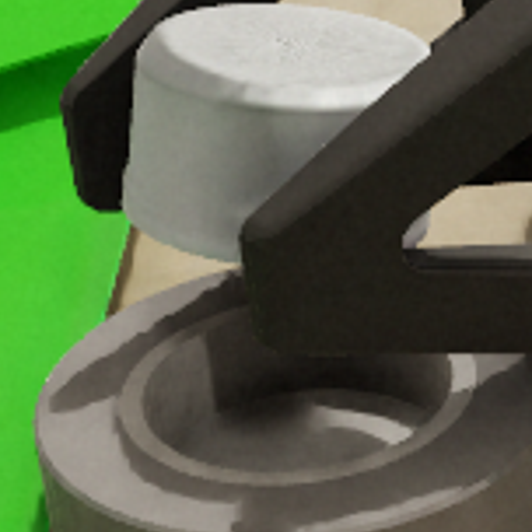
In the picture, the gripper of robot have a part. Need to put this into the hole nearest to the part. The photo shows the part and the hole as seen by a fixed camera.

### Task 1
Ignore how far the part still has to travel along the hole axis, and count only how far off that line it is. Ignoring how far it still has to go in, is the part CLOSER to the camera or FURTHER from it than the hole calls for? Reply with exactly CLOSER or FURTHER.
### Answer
FURTHER
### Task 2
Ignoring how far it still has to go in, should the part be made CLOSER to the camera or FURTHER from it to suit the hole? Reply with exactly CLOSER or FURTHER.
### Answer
CLOSER
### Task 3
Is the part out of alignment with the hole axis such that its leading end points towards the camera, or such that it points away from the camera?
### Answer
towards
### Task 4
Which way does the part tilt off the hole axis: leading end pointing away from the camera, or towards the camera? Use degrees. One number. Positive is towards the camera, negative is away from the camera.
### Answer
7
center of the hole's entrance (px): [295, 386]
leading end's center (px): [274, 211]
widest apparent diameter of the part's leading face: 307 px
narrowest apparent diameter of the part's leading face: 108 px
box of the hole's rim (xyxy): [141, 307, 453, 472]
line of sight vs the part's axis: 69 deg
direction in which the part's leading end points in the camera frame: [-0.01, 0.91, 0.42]
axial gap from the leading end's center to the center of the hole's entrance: 18.5 mm
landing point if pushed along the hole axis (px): [293, 362]
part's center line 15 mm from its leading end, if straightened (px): [257, 82]
